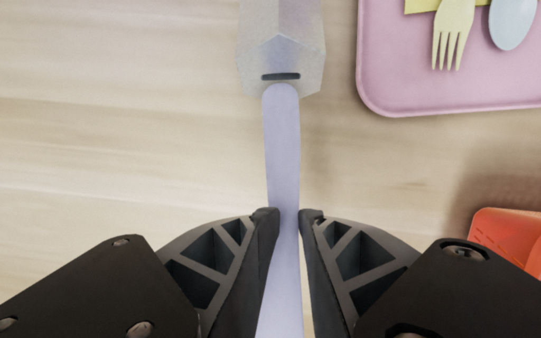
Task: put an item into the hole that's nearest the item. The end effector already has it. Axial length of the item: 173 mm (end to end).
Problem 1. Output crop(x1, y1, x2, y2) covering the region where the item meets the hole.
crop(190, 20, 380, 210)
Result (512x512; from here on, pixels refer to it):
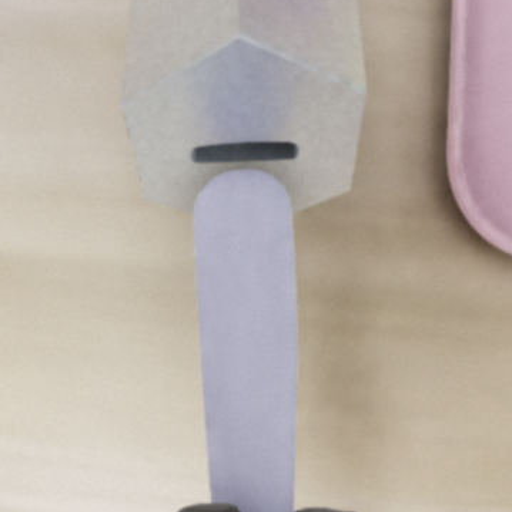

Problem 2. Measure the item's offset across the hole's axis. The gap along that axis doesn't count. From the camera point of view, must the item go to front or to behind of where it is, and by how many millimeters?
To front, 2.5 mm

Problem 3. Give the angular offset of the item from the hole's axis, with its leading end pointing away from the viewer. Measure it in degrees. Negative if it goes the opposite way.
0.1
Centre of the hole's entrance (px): (244, 152)
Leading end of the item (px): (243, 171)
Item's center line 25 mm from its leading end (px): (243, 273)
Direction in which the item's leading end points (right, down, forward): [0.01, -0.92, 0.39]
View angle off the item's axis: 47.6°
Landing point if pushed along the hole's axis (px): (243, 160)
